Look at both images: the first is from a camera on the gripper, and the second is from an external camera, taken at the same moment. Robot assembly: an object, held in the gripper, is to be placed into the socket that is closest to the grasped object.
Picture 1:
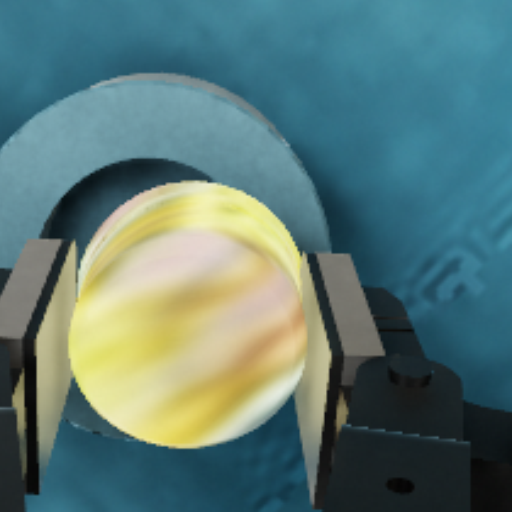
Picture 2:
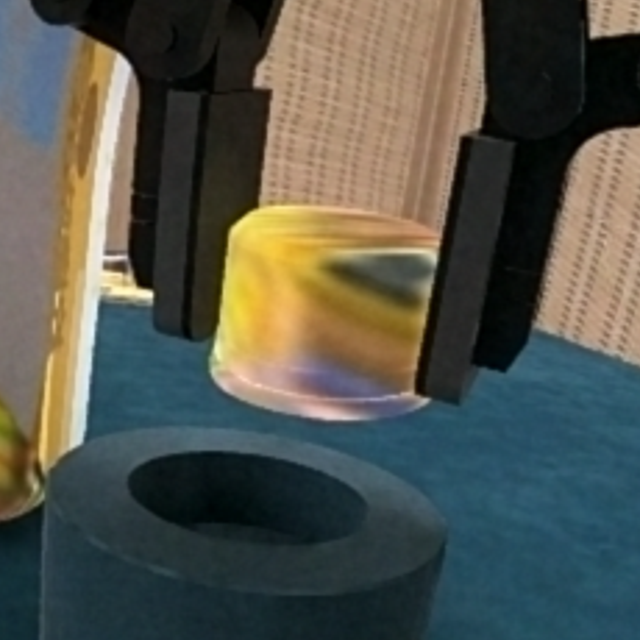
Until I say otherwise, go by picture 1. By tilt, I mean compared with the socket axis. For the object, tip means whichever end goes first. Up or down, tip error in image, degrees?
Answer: Up 9°
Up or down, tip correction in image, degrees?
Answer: Down 9°
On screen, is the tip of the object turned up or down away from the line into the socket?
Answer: up
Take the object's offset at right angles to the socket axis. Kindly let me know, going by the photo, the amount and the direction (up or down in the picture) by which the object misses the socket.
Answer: Up, 2.0 mm
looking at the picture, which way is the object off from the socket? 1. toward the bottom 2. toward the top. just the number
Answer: 2
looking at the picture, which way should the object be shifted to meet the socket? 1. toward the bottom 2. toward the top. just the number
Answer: 1
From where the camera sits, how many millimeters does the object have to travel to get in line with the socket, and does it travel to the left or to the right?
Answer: 8.4 mm, to the left
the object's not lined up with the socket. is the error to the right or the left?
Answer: to the right
